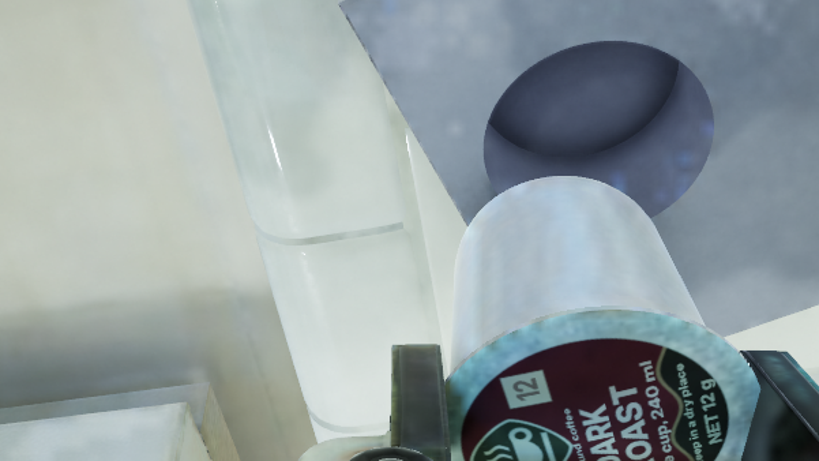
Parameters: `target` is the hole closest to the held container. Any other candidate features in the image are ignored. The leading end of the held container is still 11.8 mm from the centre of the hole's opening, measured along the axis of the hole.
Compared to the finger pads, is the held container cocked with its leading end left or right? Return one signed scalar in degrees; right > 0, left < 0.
0
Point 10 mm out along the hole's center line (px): [607, 174]
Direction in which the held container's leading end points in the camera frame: [0.00, -0.59, 0.81]
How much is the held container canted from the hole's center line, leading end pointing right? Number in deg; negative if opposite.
0
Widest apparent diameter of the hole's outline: 234 px
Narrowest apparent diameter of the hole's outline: 188 px
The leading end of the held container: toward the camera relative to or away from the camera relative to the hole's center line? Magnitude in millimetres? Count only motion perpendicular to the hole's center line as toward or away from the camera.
Away, 12.7 mm
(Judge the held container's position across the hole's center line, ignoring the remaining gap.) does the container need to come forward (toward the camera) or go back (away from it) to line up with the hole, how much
forward, 12.7 mm
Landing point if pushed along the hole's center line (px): [546, 212]
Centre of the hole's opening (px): [597, 144]
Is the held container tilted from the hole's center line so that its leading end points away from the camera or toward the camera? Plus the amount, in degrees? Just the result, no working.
Away, 1°
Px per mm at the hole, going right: 5.4
